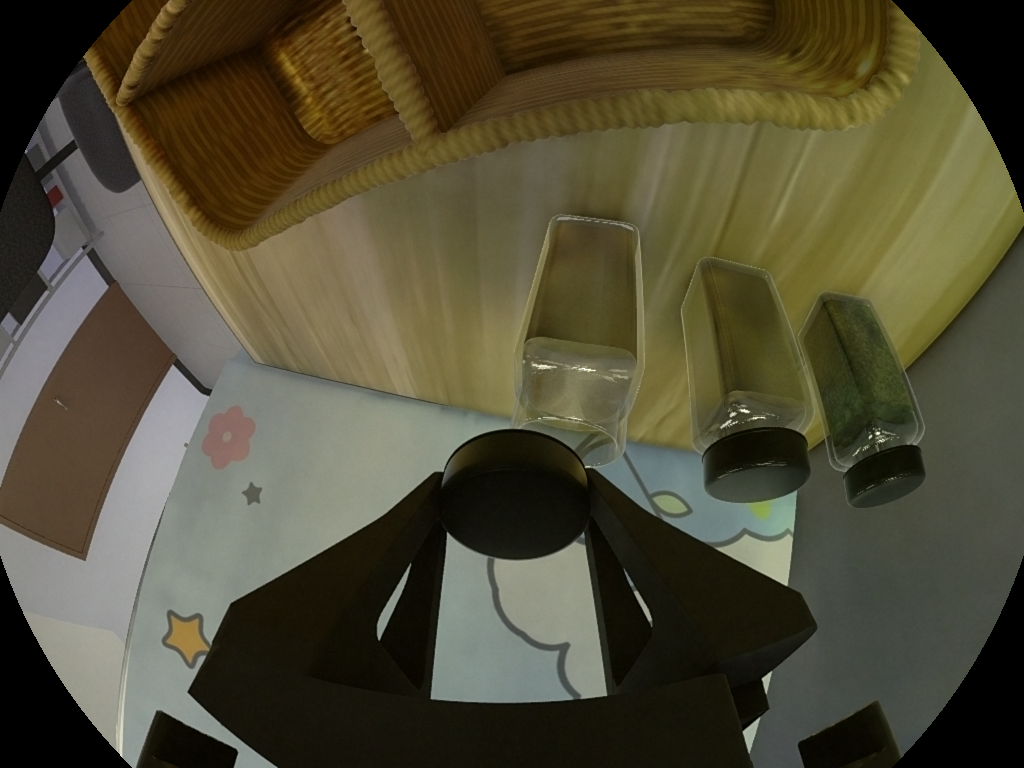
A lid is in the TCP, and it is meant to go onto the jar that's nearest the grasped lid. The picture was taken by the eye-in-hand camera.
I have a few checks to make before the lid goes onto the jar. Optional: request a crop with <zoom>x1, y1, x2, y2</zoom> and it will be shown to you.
<zoom>330, 260, 680, 610</zoom>
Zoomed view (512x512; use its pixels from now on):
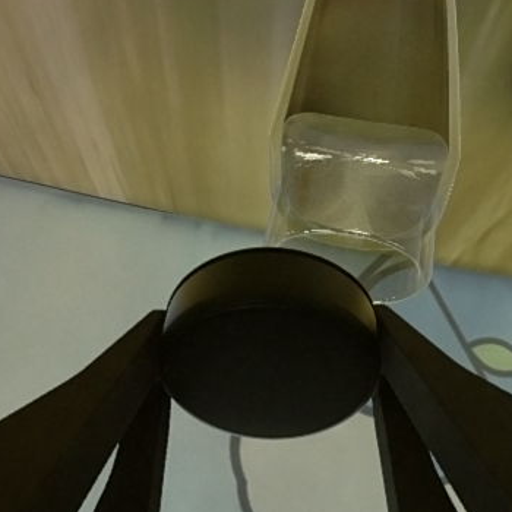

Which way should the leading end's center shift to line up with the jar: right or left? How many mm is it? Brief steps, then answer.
Leading end at (271, 331), jar at (345, 273)
Gap along the axis ≈ 16.1 mm
Pushed straight on, it lands at (286, 262)
Its miss has a component of 60.8 px left
Scale that way ≈ 4.61 px/mm
Offset = 60.8 / 4.61 = 13.2 mm
=> Right, 13.2 mm

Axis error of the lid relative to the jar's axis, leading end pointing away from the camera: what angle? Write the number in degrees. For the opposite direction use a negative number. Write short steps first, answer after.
If it were straight, the lid would be seen about 72° from end-on
It's seen about 45° from end-on
Its rear end leans 72 - 45 = 27° towards the camera, so its leading end points away from the camera
=> 27

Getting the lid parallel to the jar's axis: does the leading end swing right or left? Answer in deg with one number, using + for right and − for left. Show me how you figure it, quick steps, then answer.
Leading end at (271, 331)
10 mm back along its center line: (269, 367)
If it were straight, that would be at (260, 377)
The difference has a component of 7.4 px right
At about 5.15 px/mm, that's 7.4 / 5.15 = 1.4 mm
Its rear end leans asin(1.4 / 10) = 8° that way, so its leading end points left
=> 8
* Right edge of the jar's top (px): (429, 287)
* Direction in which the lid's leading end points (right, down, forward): [0.04, -0.48, 0.87]
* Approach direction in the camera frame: [0.21, -0.81, 0.54]
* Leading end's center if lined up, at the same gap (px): (334, 343)
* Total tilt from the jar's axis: 29°
